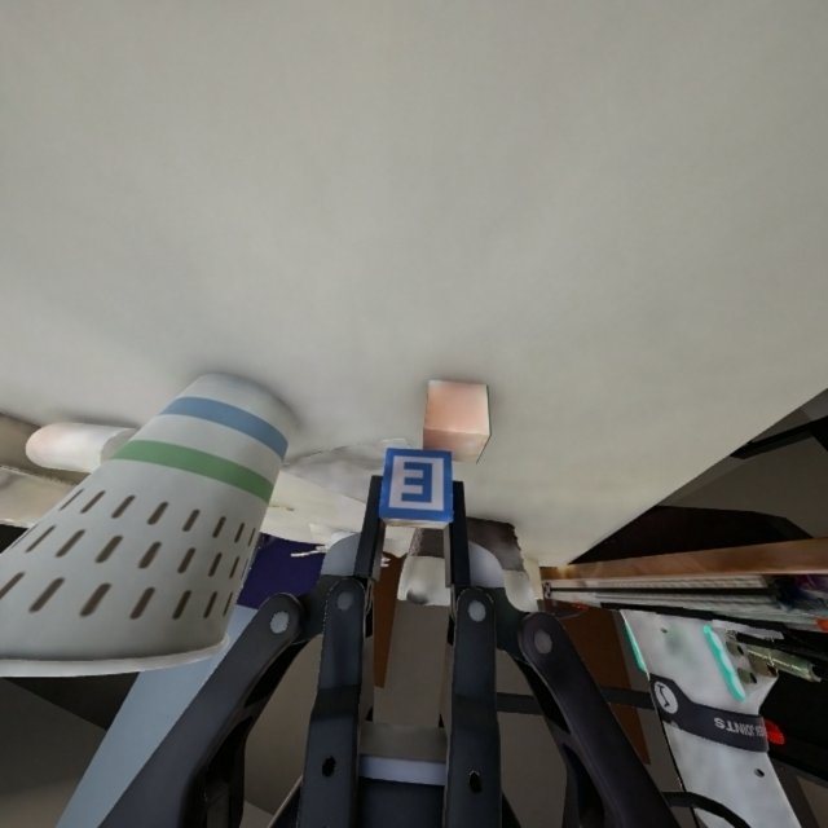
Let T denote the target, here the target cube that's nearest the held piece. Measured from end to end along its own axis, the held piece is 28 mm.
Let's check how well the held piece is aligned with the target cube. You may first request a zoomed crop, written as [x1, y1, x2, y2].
[290, 340, 540, 590]
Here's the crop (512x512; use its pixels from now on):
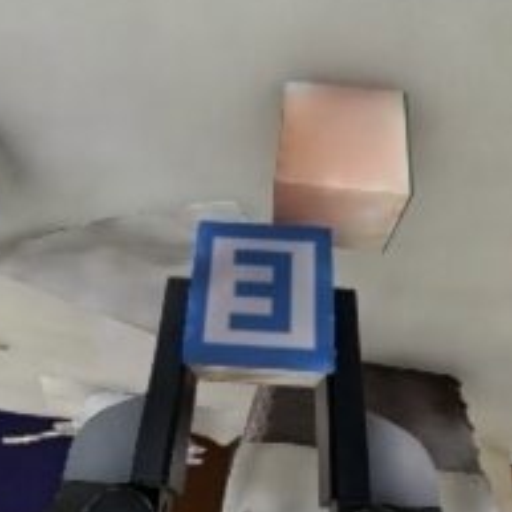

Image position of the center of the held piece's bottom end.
(264, 245)

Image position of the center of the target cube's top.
(334, 221)

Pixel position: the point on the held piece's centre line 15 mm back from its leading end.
(261, 310)

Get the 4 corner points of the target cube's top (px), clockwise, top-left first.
(273, 180), (415, 195), (385, 254), (269, 241)

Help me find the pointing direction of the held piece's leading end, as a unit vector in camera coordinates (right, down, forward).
[0.06, -0.86, 0.50]

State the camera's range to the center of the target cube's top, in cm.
11.7 cm

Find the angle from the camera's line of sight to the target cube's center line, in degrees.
61.5

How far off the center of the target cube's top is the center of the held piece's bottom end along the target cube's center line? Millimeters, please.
4.3 mm

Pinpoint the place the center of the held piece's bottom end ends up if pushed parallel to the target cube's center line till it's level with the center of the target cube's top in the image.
(266, 229)

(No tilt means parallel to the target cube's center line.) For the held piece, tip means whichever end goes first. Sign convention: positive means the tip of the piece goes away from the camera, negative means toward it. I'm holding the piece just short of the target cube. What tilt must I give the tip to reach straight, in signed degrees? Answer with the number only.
5.6

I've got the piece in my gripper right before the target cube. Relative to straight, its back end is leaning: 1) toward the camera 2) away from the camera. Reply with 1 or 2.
2

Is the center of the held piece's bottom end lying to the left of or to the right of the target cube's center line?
Left

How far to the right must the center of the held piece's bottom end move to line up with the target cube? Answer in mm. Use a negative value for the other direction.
+15.6

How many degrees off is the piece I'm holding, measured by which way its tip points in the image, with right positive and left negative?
-3.4°

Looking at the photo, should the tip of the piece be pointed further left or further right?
It should be pointed further right.

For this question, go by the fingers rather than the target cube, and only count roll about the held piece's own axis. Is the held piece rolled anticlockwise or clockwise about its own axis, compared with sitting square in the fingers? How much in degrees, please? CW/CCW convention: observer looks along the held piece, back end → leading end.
0.1 degrees anticlockwise

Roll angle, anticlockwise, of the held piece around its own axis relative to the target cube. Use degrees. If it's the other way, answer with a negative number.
0.0

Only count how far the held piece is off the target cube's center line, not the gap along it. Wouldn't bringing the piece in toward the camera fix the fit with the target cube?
Yes

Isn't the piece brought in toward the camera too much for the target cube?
No

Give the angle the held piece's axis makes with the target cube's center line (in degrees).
6.6
